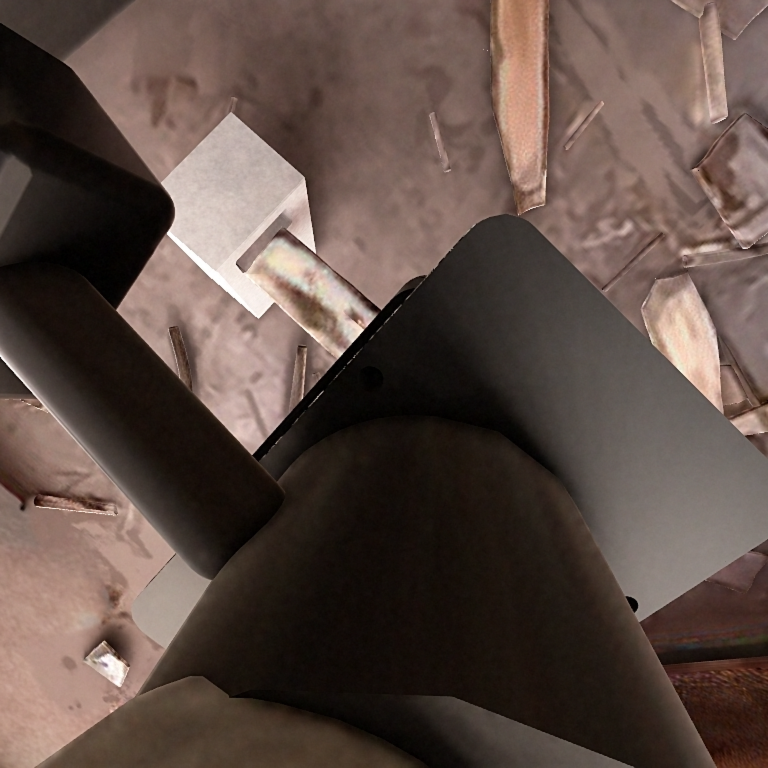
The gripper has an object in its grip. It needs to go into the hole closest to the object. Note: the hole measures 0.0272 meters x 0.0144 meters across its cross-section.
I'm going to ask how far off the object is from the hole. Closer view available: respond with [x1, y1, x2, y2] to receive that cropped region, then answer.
[200, 190, 390, 380]
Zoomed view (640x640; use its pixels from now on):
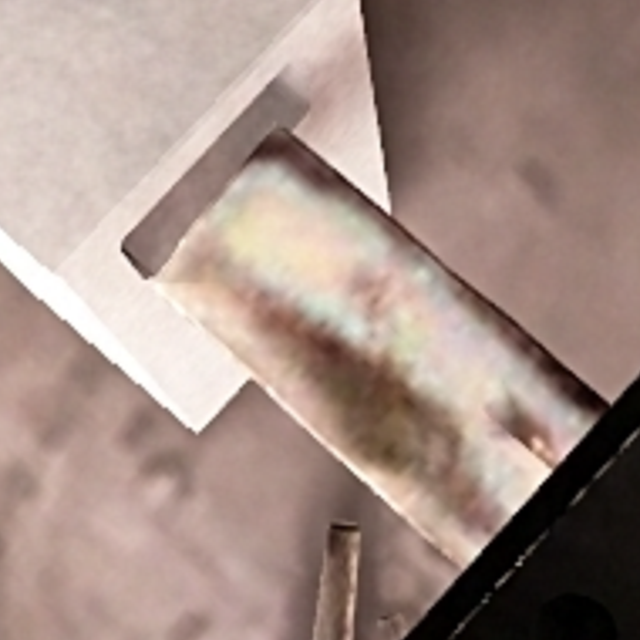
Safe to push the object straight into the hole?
Not yet. Tilt the object's tail end 3° nearer to the camera, pivoting on its leading end. Twist it 4° clockwise, as seen from its tail end. Shift the object 3.0 mm toward the top of the picture. Then guide it straight in.
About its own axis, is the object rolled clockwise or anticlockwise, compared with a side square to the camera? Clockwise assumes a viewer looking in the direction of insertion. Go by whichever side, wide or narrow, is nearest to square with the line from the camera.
clockwise
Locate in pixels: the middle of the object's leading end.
[215, 205]
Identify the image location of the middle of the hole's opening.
[221, 172]
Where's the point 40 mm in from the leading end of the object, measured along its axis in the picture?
[506, 456]
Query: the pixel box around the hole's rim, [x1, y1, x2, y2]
[116, 49, 314, 286]
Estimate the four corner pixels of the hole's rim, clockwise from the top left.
[299, 49], [314, 107], [146, 286], [116, 244]
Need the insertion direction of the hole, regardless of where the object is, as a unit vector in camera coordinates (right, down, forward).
[-0.75, -0.66, -0.04]
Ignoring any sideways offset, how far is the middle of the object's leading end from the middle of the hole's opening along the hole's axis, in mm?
1.9 mm
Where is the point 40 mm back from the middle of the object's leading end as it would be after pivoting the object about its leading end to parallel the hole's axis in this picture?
[504, 457]
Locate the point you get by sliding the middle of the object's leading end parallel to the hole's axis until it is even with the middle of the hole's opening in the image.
[202, 193]
